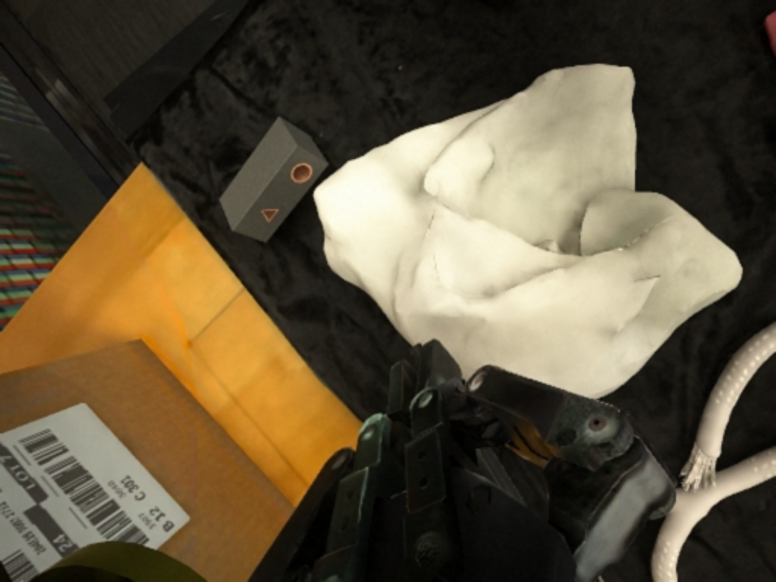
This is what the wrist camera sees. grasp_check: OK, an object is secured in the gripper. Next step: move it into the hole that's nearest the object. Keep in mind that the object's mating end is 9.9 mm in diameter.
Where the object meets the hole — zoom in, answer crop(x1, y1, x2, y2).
crop(210, 90, 530, 410)
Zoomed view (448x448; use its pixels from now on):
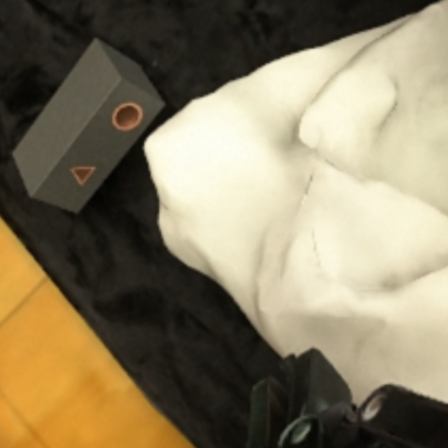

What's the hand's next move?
Tilt the object's tail end 23° toward the viewer, pivoting on its leading end. Move the object 0.3 cm to the left and 0.2 cm toward the viewer. Then guide it straight in.

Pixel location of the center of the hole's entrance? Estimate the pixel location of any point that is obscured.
(127, 116)

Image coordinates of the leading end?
(285, 357)

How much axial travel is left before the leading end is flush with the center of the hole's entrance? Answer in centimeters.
14.0 cm

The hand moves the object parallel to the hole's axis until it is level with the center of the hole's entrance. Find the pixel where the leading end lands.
(134, 116)

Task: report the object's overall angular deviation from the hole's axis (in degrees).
23°
